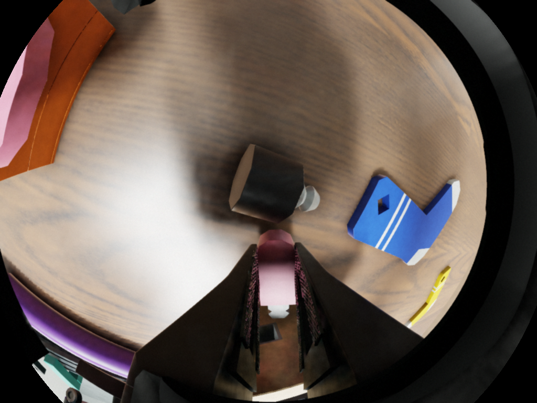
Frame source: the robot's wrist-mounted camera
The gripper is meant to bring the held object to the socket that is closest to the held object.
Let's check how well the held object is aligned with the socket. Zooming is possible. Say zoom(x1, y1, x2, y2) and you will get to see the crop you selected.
zoom(210, 210, 380, 380)
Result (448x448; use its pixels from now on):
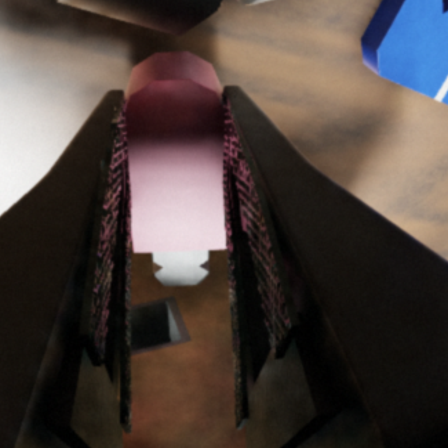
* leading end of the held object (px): (181, 278)
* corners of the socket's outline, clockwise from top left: (84, 319), (167, 301), (181, 339), (93, 359)
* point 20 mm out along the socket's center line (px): (124, 283)
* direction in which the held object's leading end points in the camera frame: [0.06, 0.95, 0.30]
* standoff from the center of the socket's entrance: 10 mm
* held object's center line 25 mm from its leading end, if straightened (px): (179, 208)
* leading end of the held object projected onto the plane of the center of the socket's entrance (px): (182, 301)
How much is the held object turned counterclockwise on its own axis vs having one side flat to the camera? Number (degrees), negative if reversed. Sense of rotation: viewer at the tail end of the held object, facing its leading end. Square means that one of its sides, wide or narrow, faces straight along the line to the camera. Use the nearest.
-1
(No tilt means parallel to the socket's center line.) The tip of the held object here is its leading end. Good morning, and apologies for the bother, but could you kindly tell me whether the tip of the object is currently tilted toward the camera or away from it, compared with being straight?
Toward
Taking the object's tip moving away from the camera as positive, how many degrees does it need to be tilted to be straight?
2°
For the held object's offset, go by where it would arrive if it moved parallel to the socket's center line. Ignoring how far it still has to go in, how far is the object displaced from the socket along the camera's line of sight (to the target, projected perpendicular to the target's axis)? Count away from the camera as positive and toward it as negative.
+8 mm
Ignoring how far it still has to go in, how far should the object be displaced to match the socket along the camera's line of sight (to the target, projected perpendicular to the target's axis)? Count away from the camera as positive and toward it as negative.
-8 mm
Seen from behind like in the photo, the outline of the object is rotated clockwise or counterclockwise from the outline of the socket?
clockwise
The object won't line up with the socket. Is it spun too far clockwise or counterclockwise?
It's spun 16° too far clockwise.
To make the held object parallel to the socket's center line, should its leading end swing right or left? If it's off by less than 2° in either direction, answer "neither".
neither
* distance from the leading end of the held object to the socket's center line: 15 mm
